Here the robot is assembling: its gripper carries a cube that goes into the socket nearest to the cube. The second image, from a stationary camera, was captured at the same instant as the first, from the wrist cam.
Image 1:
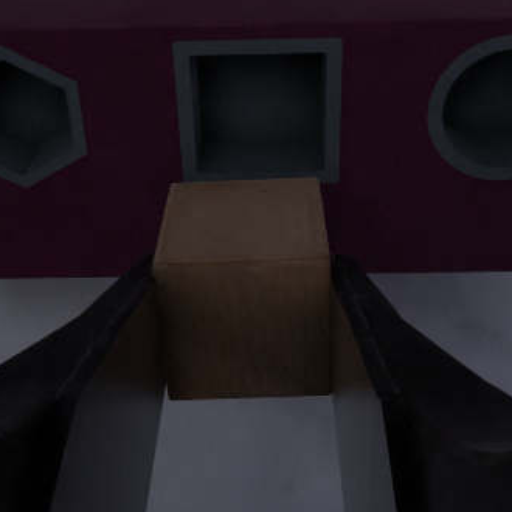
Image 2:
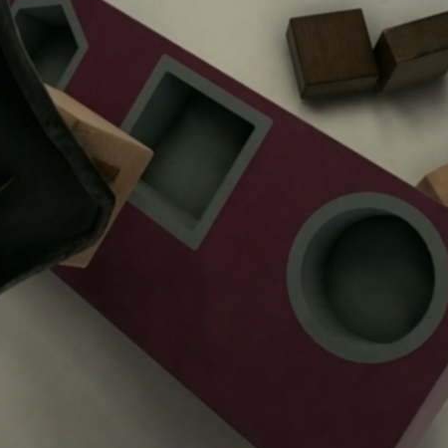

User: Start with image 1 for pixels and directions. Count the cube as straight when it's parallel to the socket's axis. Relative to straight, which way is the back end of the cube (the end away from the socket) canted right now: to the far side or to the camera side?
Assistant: Camera side

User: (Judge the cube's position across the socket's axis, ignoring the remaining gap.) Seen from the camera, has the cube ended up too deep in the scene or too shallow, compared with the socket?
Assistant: Too deep

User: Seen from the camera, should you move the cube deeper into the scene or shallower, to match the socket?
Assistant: Shallower

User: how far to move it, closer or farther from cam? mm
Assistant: closer, 15.3 mm

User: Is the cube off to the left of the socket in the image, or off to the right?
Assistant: It's off to the left.

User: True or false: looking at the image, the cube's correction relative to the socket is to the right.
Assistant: True
